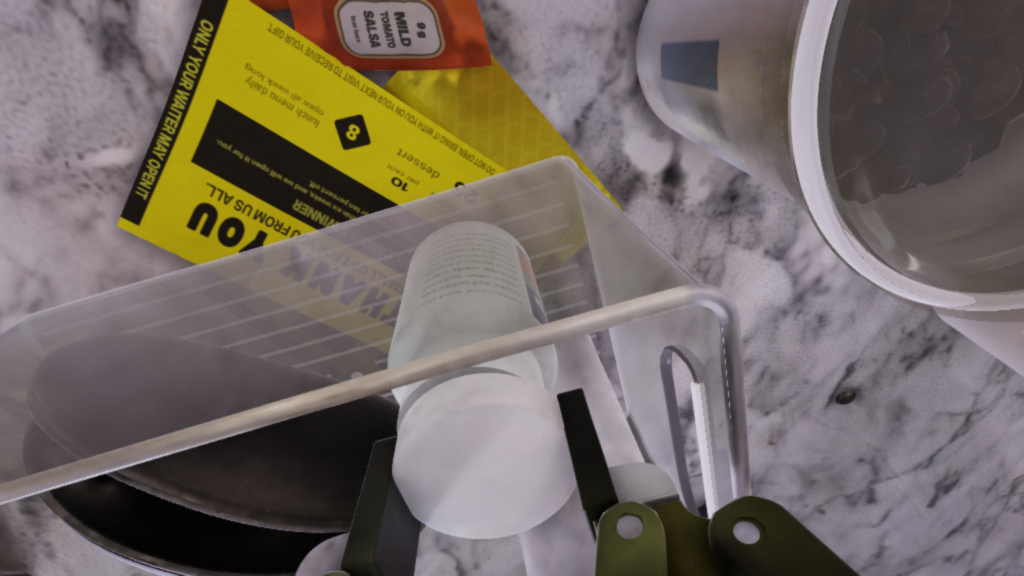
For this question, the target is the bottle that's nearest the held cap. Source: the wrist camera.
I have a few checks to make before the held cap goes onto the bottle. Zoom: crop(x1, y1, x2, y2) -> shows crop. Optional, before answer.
crop(350, 266, 660, 576)
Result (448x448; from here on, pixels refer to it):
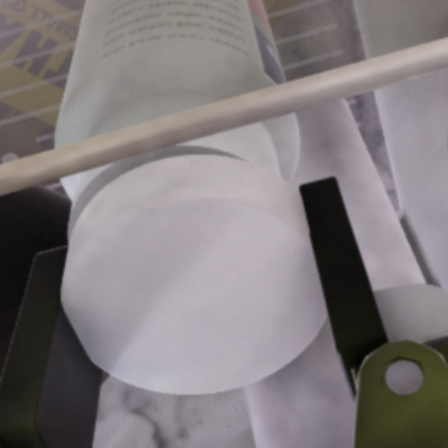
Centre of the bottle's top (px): [180, 237]
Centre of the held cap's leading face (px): [196, 257]
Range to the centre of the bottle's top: 13.4 cm
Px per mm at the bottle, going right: 5.5

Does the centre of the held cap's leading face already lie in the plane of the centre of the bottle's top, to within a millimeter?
Yes
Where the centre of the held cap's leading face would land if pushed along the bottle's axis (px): [196, 255]

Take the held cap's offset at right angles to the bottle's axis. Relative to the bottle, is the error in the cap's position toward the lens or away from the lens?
Away from the lens
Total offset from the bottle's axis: 5.3 mm
